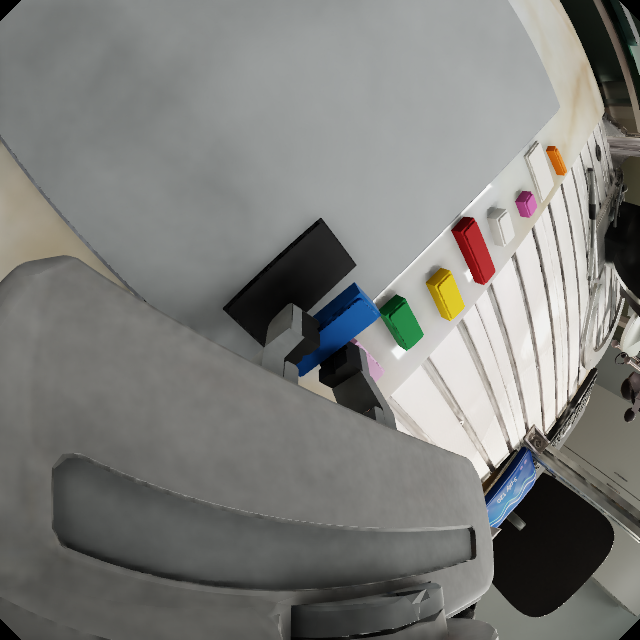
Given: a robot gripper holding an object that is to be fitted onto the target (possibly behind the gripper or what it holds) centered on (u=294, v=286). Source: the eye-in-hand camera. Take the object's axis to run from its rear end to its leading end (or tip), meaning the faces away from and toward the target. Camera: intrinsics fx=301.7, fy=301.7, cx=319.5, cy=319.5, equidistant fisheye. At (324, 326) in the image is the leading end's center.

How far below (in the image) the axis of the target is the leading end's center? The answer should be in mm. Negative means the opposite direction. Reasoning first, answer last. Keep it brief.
Leading end at (324, 326), target at (294, 286)
Gap along the axis ≈ 16.6 mm
Pushed straight on, it lands at (312, 314)
Its miss has a component of 30.8 px toward the bottom of the picture
Scale that way ≈ 1.94 px/mm
Offset = 30.8 / 1.94 = 15.9 mm
So: 15.9

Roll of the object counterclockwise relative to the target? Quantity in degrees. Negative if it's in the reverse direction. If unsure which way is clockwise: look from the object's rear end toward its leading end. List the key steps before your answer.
Across its leading end, its midline runs from (287, 356) to (365, 293)
Matched to the target, that would run from (283, 353) to (368, 296)
So it's rolled about 6° counterclockwise
So: 6

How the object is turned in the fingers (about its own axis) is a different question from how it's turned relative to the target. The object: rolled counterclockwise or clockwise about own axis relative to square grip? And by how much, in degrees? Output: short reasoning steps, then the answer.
Across its leading end, its midline runs from (287, 356) to (365, 293)
Square in the fingers, that would run from (292, 359) to (360, 289)
So it's rolled about 8° clockwise
So: clockwise, 8°

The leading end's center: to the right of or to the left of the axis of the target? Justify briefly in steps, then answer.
Leading end at (324, 326), target at (294, 286)
Gap along the axis ≈ 16.6 mm
Pushed straight on, it lands at (312, 314)
Its miss has a component of 17.4 px right
Scale that way ≈ 1.93 px/mm
Offset = 17.4 / 1.93 = 9.0 mm
So: right

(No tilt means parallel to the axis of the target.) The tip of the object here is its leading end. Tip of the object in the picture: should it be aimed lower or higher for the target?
lower

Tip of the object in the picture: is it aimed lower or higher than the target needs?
higher

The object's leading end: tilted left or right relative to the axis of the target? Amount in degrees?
right, 12°

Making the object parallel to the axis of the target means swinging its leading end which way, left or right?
left
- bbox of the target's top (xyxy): [225, 220, 356, 349]
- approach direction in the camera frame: [-0.37, -0.33, 0.87]
